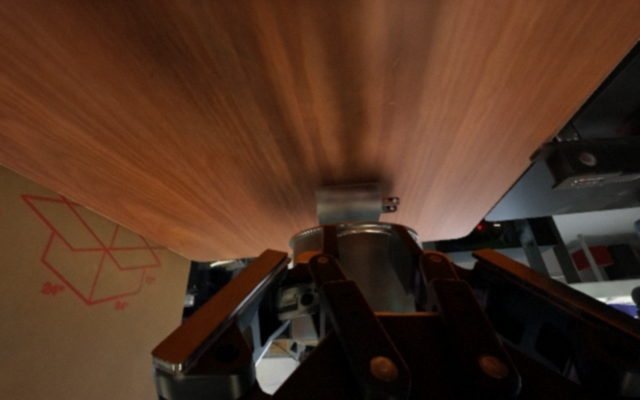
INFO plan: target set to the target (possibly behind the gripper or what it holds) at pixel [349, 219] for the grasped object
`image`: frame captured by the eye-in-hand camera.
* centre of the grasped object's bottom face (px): [352, 241]
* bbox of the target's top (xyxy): [316, 209, 382, 229]
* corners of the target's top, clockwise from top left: [316, 214], [382, 209], [378, 225], [319, 229]
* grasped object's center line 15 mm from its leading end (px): [353, 261]
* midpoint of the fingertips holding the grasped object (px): [361, 239]
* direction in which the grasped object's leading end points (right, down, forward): [-0.03, -0.92, 0.39]
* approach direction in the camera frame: [-0.05, -0.89, 0.46]
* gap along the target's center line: 15.3 mm
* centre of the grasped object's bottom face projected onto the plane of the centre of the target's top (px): [350, 222]
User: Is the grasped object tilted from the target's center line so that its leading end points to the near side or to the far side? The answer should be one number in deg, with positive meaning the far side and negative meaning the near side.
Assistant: -4
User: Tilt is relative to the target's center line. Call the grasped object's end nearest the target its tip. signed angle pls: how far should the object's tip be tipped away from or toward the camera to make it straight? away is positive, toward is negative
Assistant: +4°
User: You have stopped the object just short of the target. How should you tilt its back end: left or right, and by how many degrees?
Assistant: Right, 2°
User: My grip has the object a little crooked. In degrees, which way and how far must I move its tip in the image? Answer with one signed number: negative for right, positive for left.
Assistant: 2°
